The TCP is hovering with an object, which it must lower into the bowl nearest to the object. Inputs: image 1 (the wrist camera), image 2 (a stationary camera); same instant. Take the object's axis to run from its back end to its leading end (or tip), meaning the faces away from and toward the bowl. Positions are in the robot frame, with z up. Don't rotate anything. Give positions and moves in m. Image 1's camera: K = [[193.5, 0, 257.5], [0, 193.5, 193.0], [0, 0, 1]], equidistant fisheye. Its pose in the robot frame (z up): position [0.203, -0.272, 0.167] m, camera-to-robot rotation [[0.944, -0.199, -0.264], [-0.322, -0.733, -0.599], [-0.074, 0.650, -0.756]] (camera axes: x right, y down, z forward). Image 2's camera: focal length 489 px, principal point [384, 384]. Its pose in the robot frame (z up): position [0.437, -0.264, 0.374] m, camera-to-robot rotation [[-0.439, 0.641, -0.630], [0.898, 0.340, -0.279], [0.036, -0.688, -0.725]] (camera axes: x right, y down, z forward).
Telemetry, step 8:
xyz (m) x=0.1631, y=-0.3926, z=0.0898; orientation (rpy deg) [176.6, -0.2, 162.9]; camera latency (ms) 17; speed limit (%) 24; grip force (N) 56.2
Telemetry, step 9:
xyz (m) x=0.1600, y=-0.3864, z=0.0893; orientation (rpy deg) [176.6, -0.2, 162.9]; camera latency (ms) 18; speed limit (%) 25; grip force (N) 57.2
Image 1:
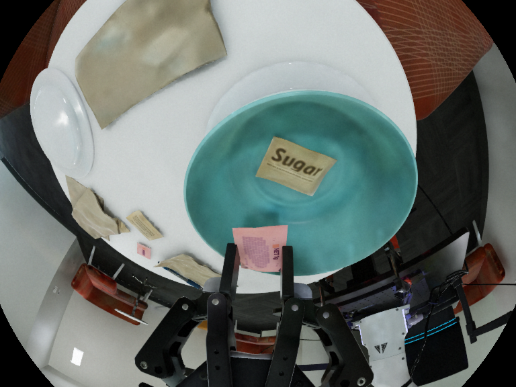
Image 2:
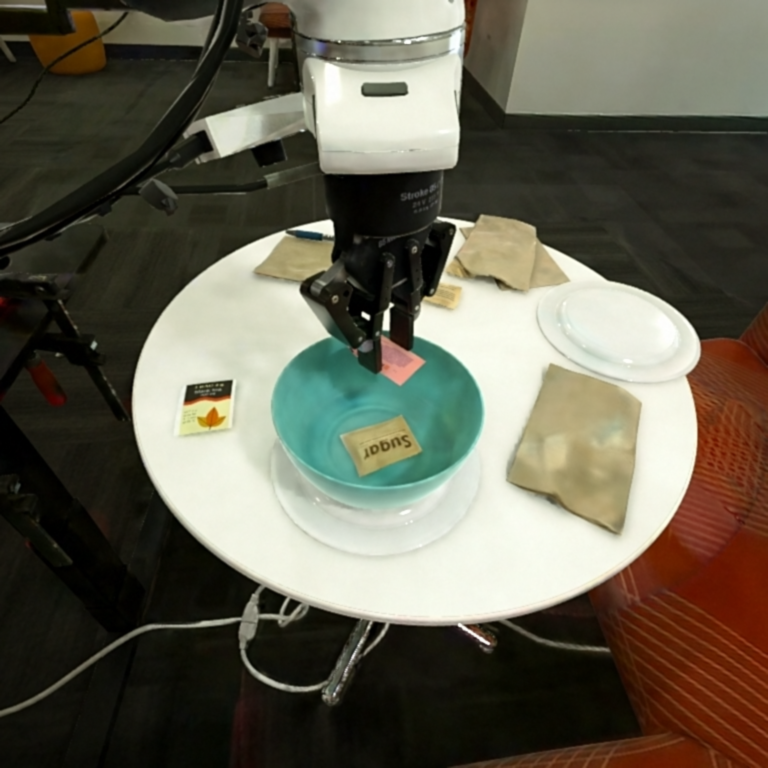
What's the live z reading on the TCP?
0.0893 m
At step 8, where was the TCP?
x=0.1631, y=-0.3926, z=0.0898
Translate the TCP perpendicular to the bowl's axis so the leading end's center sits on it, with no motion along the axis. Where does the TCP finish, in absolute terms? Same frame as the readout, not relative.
x=0.1926, y=-0.3775, z=0.0893
